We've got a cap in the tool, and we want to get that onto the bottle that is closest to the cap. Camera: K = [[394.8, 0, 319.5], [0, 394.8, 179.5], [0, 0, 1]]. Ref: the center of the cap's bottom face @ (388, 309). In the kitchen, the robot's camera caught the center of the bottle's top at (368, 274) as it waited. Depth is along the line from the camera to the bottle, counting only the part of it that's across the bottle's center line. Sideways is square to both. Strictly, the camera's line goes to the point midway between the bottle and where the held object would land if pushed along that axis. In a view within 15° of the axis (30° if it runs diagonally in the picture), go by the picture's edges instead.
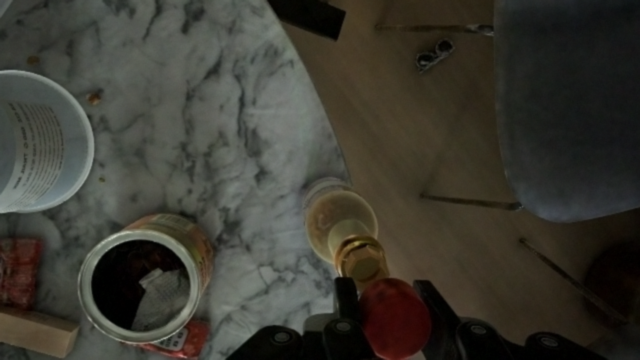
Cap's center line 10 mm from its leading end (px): (395, 322)
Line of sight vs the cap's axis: 29°
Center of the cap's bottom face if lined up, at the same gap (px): (386, 305)
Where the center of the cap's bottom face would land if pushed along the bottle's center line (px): (370, 277)
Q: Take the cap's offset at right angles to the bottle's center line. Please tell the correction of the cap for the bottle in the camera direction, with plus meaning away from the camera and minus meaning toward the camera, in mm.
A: -1.8 mm
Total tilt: 1°
